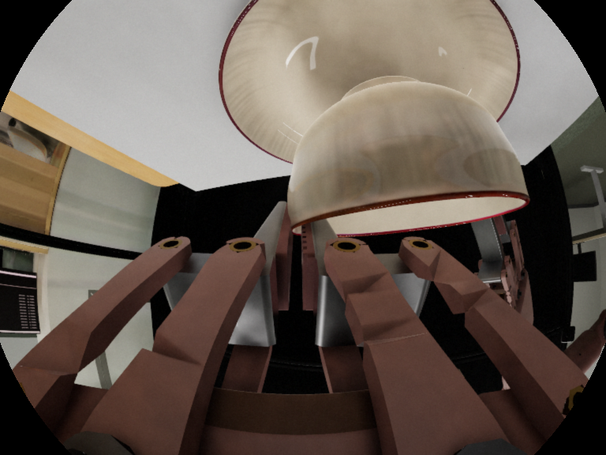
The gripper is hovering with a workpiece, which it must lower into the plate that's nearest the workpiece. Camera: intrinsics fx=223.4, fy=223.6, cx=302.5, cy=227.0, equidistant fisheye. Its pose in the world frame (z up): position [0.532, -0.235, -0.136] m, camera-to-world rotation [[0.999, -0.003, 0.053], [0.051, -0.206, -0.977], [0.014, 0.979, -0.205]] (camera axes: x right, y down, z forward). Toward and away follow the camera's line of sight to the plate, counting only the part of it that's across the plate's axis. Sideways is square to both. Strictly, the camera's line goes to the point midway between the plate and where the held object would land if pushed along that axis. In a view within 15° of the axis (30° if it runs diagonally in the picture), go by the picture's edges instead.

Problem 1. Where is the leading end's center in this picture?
(386, 108)

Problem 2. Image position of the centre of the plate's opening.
(381, 107)

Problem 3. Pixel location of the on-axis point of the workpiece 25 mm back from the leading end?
(396, 147)

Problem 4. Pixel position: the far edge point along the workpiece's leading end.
(391, 131)

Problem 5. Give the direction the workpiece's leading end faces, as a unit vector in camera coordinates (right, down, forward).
[-0.07, -0.99, 0.13]

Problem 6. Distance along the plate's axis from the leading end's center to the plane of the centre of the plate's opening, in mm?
5.3 mm

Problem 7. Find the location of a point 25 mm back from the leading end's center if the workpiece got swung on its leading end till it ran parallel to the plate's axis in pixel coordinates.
(395, 145)

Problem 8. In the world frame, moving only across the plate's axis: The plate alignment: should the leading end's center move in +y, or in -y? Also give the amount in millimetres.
5.0 mm -y

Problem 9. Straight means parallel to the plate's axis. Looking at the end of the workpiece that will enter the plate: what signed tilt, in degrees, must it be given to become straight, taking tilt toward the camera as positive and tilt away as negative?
-6°

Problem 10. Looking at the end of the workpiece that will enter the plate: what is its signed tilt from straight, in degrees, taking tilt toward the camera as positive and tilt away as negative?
6°

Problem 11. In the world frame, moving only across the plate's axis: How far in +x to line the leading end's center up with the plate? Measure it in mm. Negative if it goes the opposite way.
-0.2

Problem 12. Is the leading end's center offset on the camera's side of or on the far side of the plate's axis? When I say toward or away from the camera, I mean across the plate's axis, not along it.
camera's side

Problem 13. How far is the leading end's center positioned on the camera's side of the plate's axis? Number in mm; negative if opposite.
4.2

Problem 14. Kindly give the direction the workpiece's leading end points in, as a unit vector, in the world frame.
[-0.06, 0.08, -1.00]

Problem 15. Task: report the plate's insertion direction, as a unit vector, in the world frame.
[0.00, 0.00, -1.00]

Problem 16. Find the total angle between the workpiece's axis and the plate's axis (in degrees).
6
